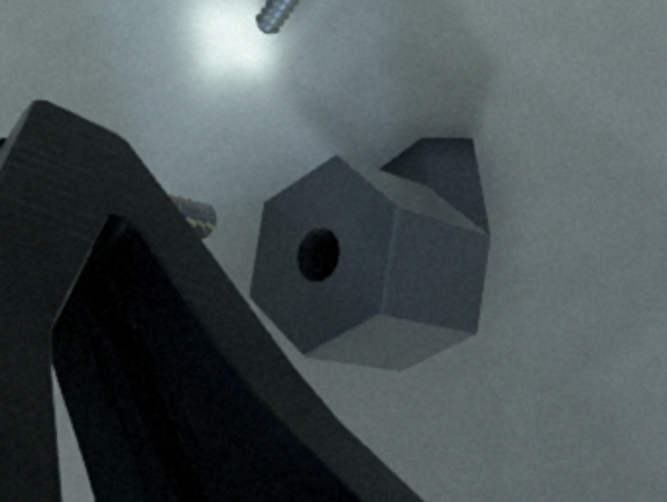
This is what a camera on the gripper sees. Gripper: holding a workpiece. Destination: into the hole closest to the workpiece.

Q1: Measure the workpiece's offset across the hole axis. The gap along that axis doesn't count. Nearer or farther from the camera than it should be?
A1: nearer
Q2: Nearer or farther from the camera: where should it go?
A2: farther
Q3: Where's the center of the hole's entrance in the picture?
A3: (318, 254)
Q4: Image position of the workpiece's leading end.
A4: (209, 222)
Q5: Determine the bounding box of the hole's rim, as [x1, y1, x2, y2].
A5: [297, 227, 339, 282]
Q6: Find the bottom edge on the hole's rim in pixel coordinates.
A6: (311, 282)
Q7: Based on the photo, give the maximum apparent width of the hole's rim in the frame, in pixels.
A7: 55 px
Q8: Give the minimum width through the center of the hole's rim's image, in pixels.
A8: 41 px
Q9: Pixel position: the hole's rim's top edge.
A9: (325, 227)
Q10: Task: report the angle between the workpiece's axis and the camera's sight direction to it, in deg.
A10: 48°
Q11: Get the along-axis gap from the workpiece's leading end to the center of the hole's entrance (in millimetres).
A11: 28.0 mm
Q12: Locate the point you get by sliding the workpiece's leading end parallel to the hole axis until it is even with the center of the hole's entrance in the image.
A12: (363, 261)
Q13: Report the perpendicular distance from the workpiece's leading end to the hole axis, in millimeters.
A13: 8.0 mm
